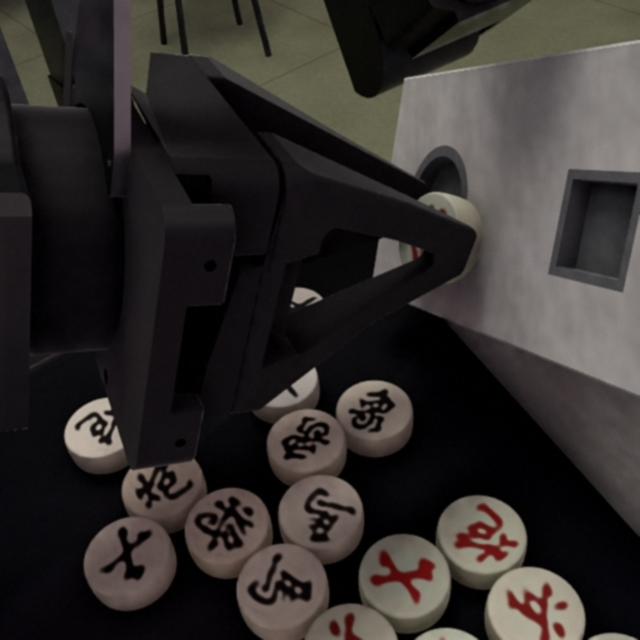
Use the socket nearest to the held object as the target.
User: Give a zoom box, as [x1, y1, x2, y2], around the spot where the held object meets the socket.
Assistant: [280, 110, 590, 420]
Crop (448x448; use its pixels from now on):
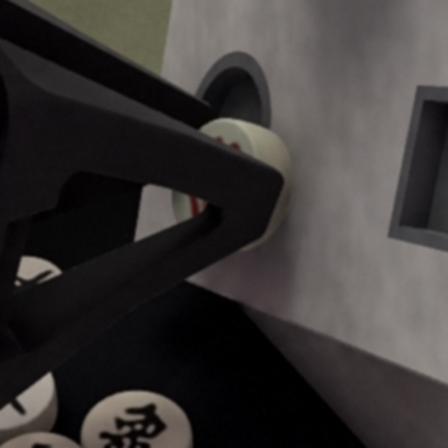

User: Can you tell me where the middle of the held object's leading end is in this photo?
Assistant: (248, 189)

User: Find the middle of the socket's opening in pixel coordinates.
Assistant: (224, 136)

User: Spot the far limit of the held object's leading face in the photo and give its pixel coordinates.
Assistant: (208, 182)

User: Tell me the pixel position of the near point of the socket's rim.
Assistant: (260, 139)

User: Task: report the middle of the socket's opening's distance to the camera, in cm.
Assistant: 25.8 cm

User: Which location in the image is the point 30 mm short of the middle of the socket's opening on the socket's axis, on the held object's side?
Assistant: (103, 118)

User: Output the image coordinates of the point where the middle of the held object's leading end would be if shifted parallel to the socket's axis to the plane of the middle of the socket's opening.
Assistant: (259, 191)

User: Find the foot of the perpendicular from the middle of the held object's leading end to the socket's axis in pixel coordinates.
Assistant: (213, 134)

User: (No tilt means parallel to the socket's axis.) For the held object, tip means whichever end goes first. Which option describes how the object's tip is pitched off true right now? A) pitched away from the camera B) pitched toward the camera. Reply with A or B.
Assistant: A

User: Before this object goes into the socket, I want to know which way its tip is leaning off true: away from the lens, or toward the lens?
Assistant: Away from the lens

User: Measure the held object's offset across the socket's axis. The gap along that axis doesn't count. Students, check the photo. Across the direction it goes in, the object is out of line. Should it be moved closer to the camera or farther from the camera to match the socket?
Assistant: Farther

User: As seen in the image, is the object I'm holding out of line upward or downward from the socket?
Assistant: downward

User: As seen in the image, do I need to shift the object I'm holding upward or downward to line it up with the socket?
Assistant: upward

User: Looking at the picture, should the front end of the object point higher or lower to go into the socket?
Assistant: higher

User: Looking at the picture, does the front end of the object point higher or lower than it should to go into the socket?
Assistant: lower
